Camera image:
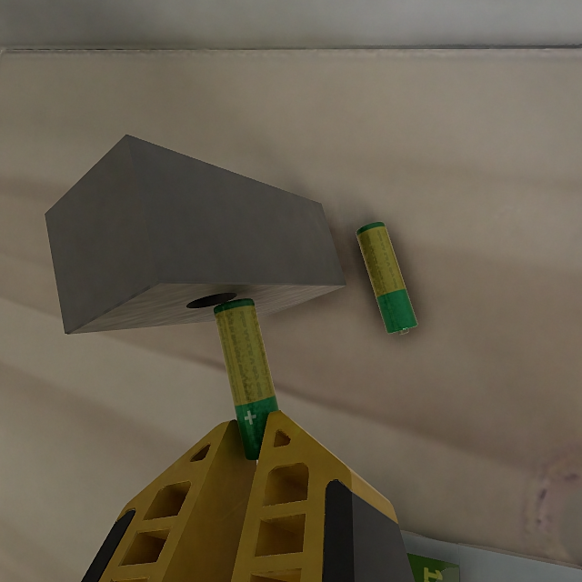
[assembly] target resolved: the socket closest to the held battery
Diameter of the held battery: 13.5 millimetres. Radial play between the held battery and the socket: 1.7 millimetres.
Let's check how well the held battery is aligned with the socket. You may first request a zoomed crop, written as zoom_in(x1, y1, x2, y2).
zoom_in(100, 270, 340, 510)
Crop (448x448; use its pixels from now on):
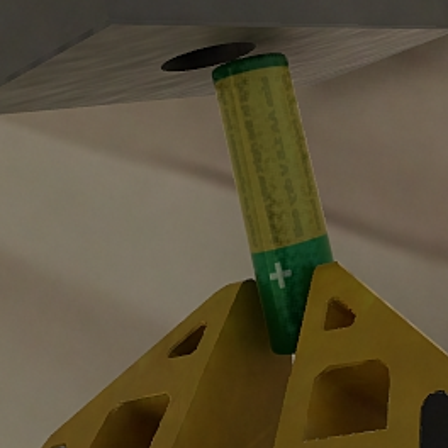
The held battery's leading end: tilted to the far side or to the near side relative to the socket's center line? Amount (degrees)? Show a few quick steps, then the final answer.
If it were straight, the held battery would be seen about 79° from end-on
It's seen about 80° from end-on
Its back end leans 80 - 79 = 1° to the far side, so its leading end points to the near side
Final answer: Near side, 1 degree
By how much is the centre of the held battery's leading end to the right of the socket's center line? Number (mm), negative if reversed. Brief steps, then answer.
Leading end at [248, 59], socket at [209, 57]
Gap along the axis ≈ 2.0 mm
Pushed straight in, it lands at [245, 48]
Its miss has a component of 37.2 px right
Scale that way ≈ 5.72 px/mm
Offset = 37.2 / 5.72 = 6.5 mm
Final answer: 6.5
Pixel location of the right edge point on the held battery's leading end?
[285, 51]
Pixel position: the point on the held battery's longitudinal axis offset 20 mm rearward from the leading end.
[273, 170]
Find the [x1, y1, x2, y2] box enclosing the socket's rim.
[160, 42, 255, 71]
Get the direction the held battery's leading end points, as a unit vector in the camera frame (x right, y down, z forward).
[-0.24, -0.96, 0.16]
